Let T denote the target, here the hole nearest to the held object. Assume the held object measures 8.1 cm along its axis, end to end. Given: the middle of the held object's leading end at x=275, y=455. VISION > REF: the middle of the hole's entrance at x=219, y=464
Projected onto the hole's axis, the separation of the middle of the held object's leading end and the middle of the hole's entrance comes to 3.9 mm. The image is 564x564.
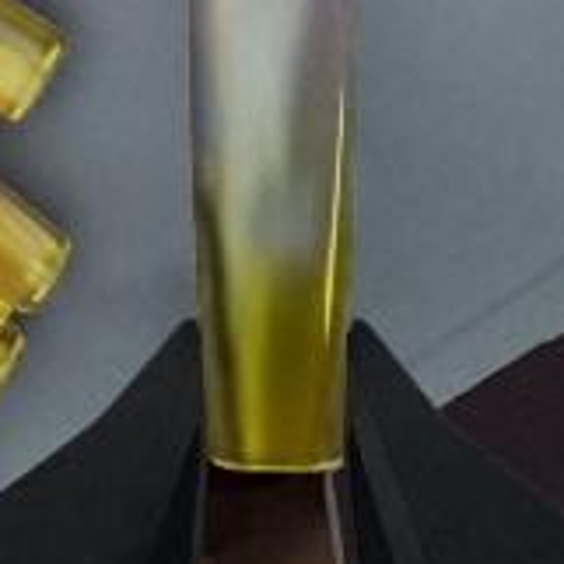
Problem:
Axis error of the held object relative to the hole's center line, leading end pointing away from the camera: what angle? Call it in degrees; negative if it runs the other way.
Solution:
-6
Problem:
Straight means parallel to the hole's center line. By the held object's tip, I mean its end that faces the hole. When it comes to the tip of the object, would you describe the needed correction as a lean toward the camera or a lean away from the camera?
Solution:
Away
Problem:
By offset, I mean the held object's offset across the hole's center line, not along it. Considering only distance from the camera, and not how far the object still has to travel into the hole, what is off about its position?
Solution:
It is too close to the camera
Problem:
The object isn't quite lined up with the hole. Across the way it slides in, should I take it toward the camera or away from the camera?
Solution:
away
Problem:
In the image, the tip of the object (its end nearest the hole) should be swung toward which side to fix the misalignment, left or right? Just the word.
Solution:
right
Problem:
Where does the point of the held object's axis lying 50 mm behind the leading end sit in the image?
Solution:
x=274, y=131
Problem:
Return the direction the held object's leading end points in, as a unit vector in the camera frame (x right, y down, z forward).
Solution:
[-0.01, 0.95, 0.31]
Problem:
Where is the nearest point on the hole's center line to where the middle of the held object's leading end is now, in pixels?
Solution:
x=214, y=446
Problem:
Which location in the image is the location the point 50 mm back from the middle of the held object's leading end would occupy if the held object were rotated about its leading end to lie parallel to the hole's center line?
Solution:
x=217, y=152
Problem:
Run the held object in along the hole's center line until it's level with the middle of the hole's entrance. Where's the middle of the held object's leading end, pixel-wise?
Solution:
x=279, y=473
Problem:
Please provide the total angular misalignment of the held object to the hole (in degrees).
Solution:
10°
